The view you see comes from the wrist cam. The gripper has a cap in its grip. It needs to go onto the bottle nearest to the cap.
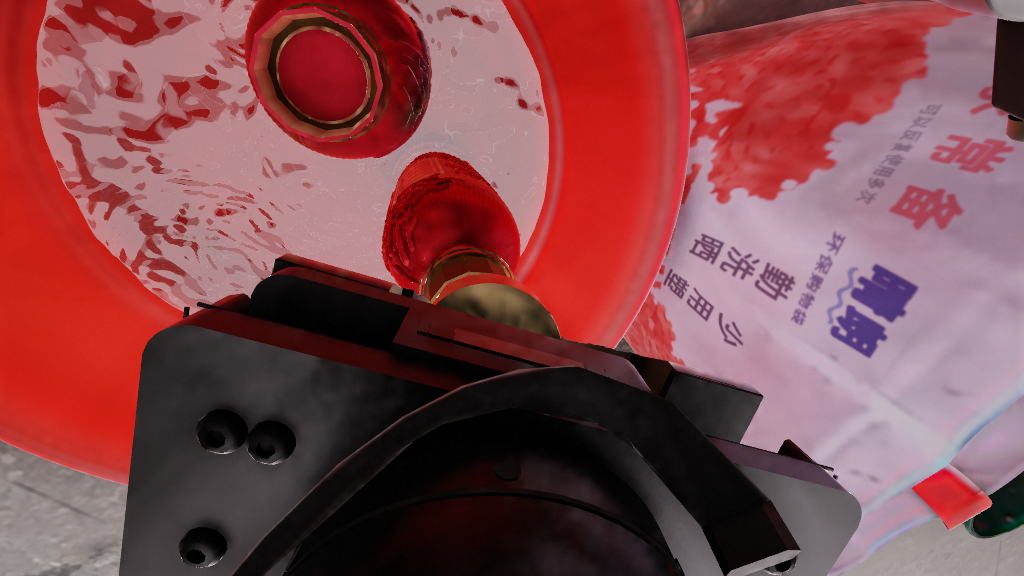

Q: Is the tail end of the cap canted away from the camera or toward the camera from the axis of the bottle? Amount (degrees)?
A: toward, 19 degrees

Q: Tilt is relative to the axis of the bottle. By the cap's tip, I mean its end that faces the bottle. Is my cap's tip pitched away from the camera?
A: Yes.

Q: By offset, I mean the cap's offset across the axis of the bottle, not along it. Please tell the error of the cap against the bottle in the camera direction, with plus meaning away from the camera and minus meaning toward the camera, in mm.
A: -10.6 mm

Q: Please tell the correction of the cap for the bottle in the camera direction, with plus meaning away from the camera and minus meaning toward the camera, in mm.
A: +10.6 mm

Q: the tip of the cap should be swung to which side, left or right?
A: left

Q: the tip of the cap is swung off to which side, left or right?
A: right
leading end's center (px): (487, 336)
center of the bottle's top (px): (474, 312)
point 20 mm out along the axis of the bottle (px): (481, 337)
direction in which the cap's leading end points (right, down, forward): [-0.07, -0.19, 0.98]
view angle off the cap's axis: 17 degrees
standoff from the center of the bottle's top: 3.53 cm
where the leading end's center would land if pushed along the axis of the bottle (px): (473, 292)
